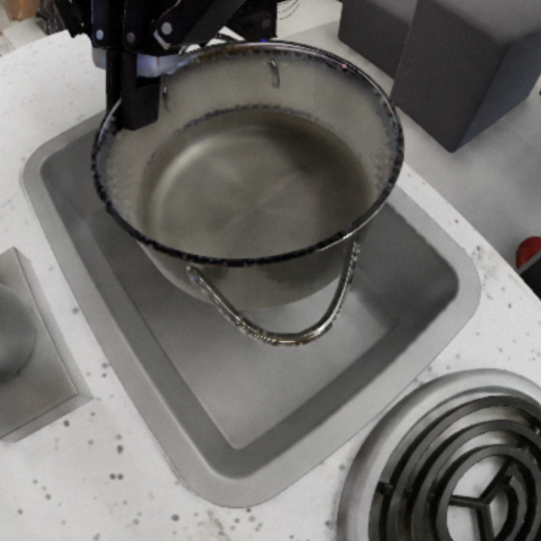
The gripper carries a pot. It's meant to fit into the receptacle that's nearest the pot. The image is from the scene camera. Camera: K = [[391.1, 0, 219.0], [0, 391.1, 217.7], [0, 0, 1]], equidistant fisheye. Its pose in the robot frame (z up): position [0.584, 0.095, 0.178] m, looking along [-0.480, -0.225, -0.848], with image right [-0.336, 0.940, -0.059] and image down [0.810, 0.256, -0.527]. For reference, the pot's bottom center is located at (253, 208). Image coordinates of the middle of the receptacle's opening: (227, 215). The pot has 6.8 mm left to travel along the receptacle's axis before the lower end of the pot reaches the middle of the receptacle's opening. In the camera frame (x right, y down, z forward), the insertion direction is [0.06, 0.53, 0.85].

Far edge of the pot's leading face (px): (249, 137)
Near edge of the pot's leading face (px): (257, 301)
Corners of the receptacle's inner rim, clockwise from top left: (34, 162), (225, 63), (466, 283), (227, 490)
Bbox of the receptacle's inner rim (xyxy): [34, 63, 466, 490]
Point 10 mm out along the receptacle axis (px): (226, 205)
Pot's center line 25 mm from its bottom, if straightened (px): (254, 179)
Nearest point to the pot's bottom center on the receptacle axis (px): (226, 208)
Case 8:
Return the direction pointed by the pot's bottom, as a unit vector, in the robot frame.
[-0.01, 0.08, -1.00]
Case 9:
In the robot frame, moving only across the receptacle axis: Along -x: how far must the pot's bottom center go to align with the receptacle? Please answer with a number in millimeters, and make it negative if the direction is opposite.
-4.6
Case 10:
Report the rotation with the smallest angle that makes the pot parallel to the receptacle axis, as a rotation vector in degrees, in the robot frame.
[-5, 0, 0]
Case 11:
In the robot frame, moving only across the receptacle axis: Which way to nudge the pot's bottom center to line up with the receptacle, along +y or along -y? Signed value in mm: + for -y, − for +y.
+13.5
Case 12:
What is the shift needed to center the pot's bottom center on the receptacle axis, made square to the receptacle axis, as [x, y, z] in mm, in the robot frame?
[4.6, -13.5, 0.0]
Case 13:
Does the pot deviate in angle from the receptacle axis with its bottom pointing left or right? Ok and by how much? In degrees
5 degrees right
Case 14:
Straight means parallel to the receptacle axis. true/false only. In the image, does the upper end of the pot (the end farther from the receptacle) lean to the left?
true
